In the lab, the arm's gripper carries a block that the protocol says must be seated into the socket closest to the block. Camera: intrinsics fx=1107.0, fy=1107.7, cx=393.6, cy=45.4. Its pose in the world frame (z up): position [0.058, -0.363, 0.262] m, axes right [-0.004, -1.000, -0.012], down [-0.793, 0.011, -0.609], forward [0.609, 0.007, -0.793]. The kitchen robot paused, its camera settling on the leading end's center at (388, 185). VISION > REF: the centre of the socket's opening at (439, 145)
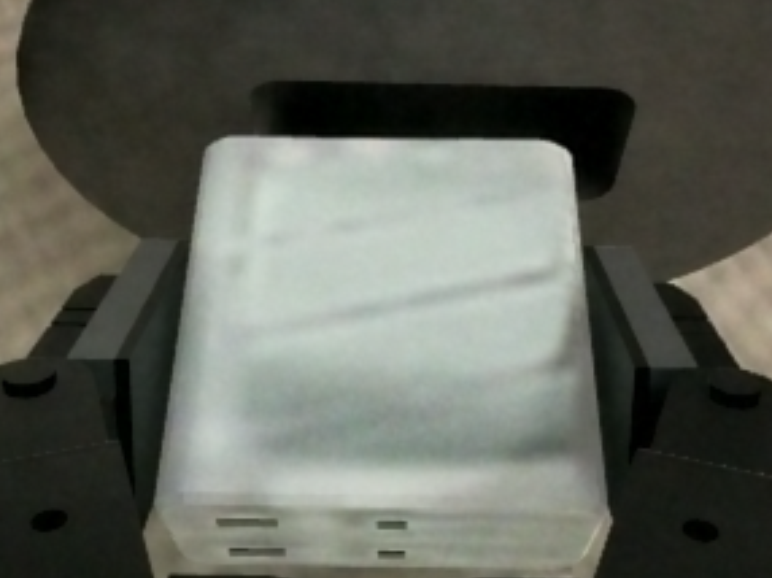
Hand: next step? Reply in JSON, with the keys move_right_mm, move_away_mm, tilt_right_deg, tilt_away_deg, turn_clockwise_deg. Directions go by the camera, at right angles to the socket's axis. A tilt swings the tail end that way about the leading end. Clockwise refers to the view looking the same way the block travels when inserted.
{"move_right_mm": 7.6, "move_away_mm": 3.1, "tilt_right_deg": -1, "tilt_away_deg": 1, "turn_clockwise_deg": -1}
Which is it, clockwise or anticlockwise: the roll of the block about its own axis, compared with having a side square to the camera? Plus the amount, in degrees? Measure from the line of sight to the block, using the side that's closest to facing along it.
anticlockwise, 1°
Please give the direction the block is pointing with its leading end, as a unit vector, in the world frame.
[1.00, -0.02, -0.02]
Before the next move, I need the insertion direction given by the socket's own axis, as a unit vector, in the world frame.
[1.00, -0.04, 0.00]
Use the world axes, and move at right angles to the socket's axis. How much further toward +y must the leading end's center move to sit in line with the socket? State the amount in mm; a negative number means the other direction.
-8
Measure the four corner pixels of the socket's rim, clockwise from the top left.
(243, 79), (642, 88), (609, 202), (266, 193)
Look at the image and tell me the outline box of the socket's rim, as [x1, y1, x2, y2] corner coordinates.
[243, 79, 642, 202]
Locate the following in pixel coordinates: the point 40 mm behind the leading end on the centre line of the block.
(382, 458)
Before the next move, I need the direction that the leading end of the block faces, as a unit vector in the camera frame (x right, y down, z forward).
[0.01, -0.78, 0.63]
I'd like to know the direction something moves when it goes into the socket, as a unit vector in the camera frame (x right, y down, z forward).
[0.04, -0.79, 0.61]
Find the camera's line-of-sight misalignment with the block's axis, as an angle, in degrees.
58°
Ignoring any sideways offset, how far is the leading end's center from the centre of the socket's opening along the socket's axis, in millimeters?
9 mm
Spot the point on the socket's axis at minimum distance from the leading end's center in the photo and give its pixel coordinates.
(438, 197)
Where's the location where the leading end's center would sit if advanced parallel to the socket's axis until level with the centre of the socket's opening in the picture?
(390, 132)
